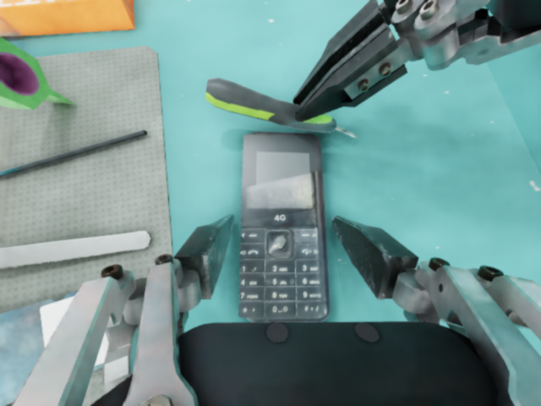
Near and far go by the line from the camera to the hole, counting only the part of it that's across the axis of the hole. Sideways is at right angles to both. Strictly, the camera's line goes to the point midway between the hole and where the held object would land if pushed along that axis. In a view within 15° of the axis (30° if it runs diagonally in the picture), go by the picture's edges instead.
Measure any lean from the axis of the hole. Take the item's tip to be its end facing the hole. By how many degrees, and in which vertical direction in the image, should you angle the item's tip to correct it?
12° down
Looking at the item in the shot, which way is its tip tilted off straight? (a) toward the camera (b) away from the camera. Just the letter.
a
